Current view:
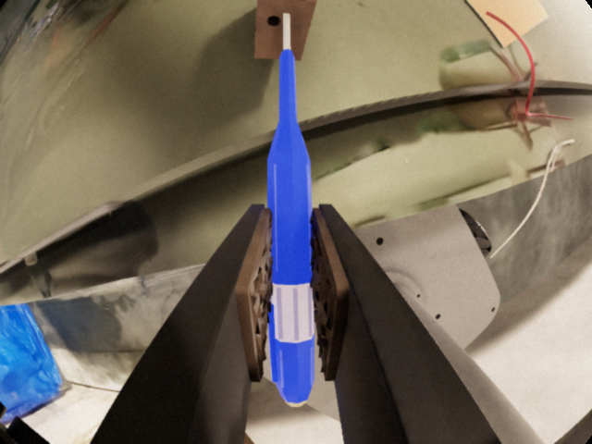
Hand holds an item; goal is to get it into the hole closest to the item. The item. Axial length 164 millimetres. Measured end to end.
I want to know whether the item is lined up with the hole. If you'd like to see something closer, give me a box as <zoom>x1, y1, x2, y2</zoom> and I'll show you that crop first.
<zoom>230, 0, 330, 100</zoom>
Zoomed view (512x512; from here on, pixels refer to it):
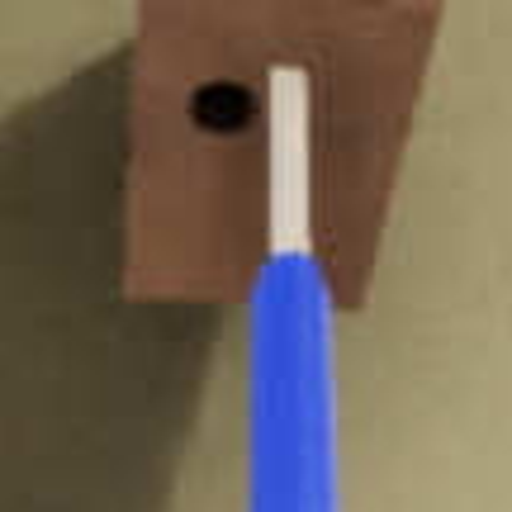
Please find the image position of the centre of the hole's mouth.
[222, 107]
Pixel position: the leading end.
[288, 68]
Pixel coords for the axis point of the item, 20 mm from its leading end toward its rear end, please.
[289, 210]
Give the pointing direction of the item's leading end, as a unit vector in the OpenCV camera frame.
[-0.03, -1.00, 0.06]
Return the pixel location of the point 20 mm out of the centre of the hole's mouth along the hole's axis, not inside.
[219, 233]
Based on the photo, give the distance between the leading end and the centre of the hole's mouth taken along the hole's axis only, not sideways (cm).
0.04
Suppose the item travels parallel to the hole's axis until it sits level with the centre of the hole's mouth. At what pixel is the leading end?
[288, 66]
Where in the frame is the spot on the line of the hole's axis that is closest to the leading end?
[222, 110]
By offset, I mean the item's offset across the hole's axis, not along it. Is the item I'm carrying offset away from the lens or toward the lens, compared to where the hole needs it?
It's offset toward the lens.
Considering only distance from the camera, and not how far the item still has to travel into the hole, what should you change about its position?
Move it farther from the camera
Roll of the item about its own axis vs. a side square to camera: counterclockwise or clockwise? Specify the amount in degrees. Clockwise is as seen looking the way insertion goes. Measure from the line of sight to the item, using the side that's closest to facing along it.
8 degrees clockwise
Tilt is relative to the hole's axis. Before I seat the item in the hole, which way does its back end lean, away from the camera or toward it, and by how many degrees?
Away from the camera, by 6 degrees.
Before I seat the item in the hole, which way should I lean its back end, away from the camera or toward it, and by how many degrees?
Toward the camera, by 6 degrees.
